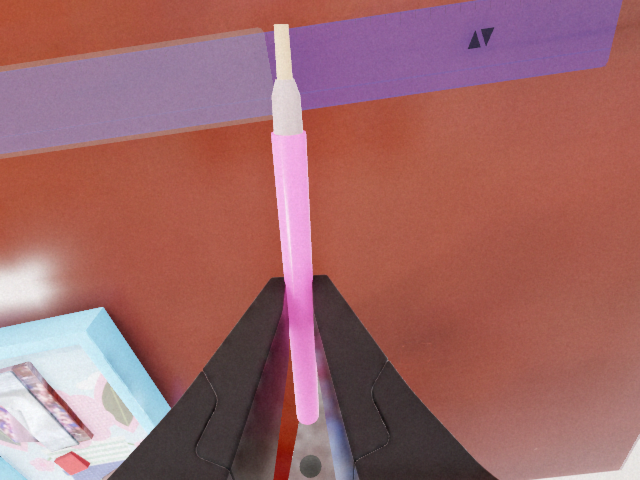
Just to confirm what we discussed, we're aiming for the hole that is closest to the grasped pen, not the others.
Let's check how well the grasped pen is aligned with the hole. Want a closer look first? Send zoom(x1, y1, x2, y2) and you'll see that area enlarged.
zoom(210, 290, 400, 480)
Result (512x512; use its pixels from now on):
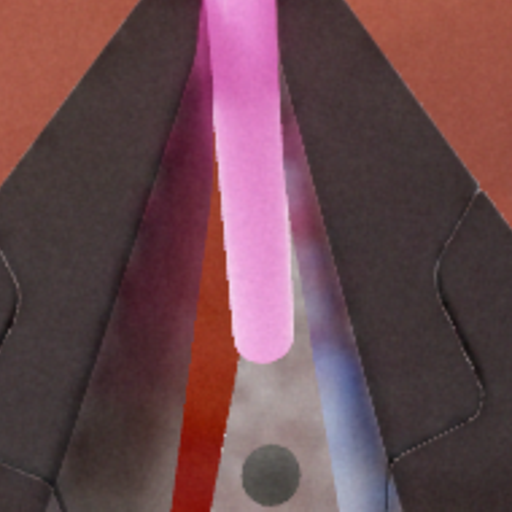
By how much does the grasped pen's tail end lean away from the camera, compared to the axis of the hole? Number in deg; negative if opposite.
1
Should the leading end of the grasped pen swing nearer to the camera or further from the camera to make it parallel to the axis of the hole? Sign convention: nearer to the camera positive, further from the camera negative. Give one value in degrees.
-1
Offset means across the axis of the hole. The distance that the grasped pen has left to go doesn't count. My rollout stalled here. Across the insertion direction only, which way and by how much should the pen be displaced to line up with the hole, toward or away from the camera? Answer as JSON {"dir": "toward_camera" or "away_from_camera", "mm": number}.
{"dir": "away_from_camera", "mm": 2.6}
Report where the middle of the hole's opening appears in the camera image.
(270, 474)
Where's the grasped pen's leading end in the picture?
(263, 335)
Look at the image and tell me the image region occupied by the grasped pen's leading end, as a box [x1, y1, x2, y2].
[233, 308, 293, 363]
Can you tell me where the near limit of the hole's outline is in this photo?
(272, 506)
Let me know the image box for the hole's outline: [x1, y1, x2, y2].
[241, 444, 300, 506]
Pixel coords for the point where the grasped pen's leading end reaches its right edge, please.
(293, 332)
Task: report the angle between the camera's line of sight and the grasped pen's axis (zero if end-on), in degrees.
36
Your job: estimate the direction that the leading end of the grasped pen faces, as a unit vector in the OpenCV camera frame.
[0.03, 0.88, 0.47]
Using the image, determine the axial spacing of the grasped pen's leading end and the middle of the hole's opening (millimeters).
34.4
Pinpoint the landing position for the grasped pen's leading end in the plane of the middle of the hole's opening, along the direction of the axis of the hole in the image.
(271, 494)
